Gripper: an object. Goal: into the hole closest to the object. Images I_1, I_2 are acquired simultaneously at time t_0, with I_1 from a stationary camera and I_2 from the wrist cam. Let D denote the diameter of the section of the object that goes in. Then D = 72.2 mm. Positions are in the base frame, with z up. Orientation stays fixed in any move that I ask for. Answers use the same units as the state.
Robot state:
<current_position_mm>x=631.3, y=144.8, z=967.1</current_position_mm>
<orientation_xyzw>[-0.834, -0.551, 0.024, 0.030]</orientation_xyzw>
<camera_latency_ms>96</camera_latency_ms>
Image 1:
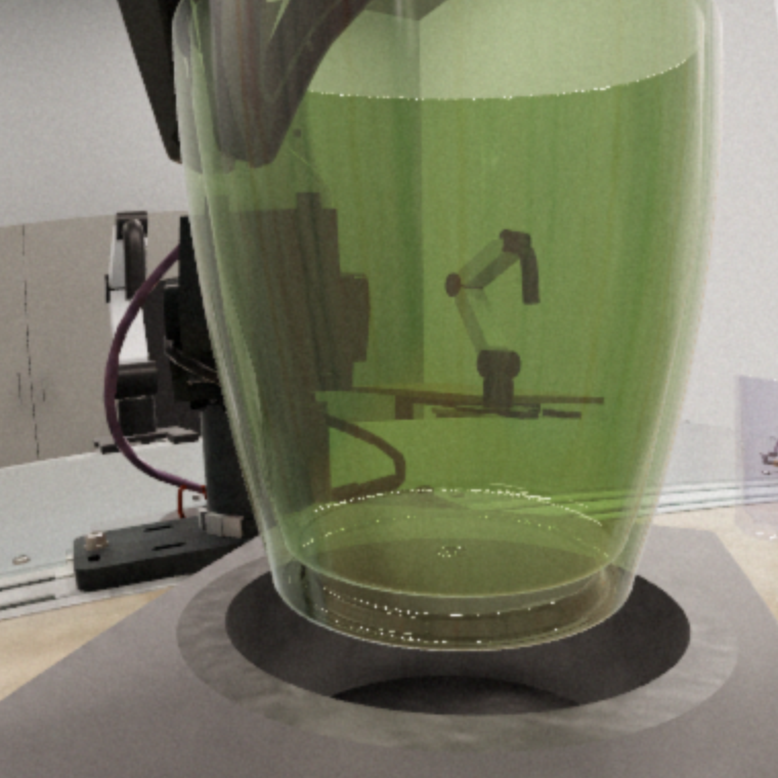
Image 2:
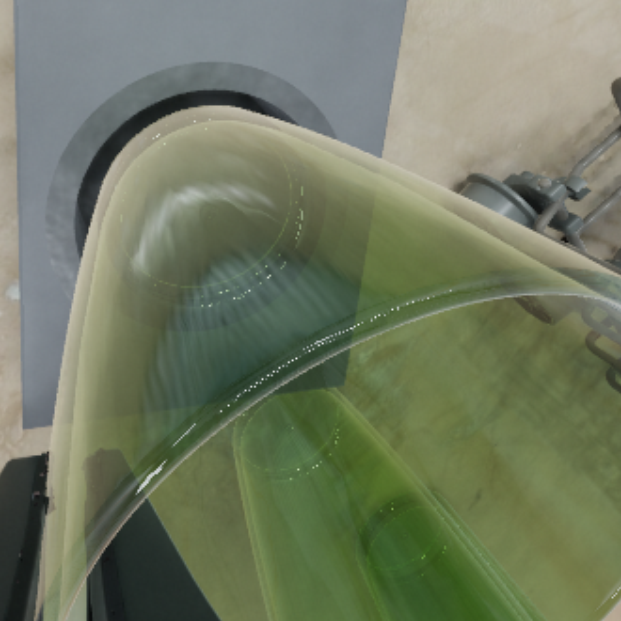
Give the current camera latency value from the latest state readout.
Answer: 96 ms
